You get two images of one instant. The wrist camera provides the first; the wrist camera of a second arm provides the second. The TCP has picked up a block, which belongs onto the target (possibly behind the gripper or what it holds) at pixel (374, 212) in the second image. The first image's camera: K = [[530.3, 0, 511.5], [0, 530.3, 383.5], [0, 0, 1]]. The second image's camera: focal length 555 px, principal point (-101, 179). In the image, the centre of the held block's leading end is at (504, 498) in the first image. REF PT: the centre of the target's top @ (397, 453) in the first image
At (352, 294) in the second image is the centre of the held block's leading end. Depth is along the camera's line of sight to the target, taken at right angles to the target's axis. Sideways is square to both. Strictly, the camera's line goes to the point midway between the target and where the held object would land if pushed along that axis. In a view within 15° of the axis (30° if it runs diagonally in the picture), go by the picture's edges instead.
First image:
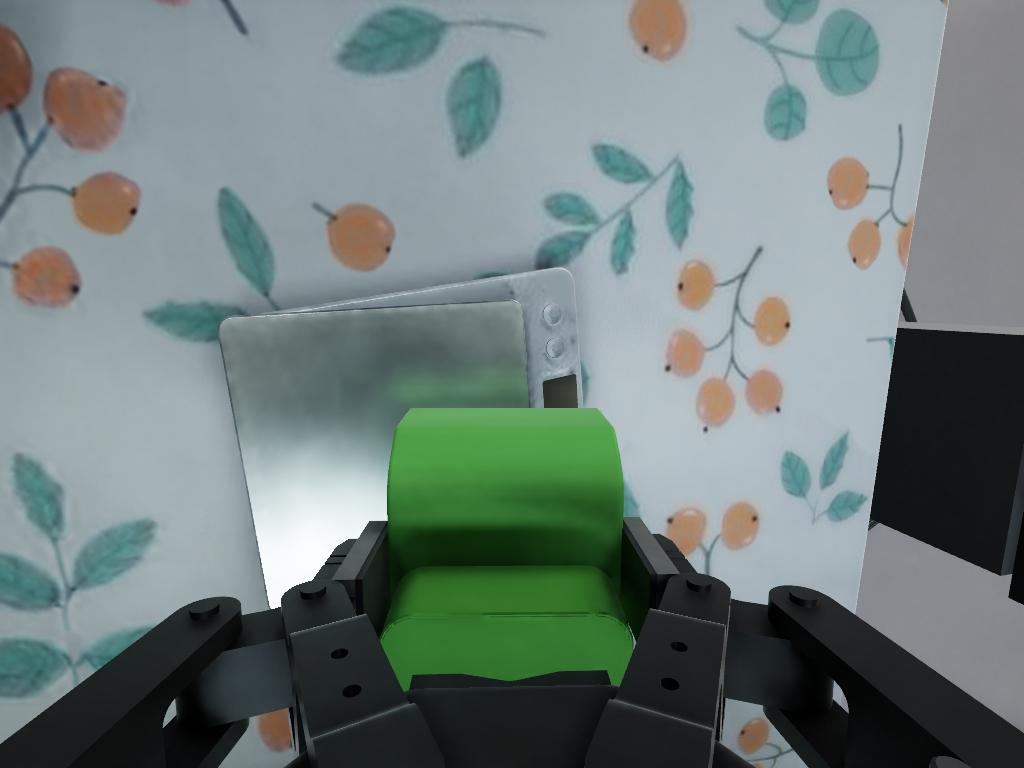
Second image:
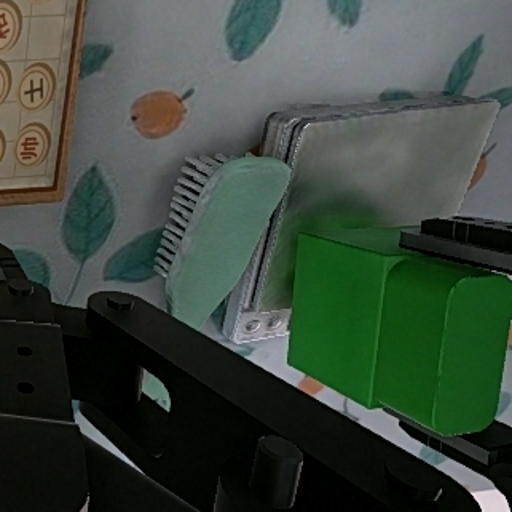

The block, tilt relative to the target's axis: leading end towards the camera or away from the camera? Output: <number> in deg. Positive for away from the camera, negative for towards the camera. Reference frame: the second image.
7
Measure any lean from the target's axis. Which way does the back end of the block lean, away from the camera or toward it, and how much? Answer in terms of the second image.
Toward the camera, 7 degrees.
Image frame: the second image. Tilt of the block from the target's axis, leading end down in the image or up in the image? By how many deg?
12 degrees down
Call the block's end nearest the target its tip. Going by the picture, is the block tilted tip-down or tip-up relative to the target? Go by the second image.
tip-down
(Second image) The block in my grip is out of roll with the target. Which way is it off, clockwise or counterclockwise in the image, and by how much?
Clockwise, by 5°.
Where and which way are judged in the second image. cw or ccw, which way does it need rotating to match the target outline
ccw
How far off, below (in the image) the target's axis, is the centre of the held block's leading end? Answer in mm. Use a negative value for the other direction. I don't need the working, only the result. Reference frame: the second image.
36.6
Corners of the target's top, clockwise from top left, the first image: (213, 317), (523, 291), (543, 560), (268, 620)
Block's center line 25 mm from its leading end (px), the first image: (505, 532)
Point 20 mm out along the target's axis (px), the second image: (418, 232)
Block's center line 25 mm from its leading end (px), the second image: (410, 315)
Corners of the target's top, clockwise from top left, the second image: (300, 122), (505, 98), (434, 285), (254, 315)
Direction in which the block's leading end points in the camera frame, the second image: [-0.16, -0.14, 0.98]
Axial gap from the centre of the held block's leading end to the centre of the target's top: 14.5 mm
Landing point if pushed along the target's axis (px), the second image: (324, 277)
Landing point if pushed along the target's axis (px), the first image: (494, 484)
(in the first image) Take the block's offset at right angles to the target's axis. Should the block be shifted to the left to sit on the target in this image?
Yes
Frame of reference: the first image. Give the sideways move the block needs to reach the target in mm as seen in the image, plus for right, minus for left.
-25.2 mm
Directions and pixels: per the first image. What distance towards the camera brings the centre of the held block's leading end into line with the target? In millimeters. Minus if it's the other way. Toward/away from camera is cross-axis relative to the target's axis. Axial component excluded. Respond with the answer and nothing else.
26.6
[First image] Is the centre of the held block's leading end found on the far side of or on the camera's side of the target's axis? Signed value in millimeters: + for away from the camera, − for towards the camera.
26.6
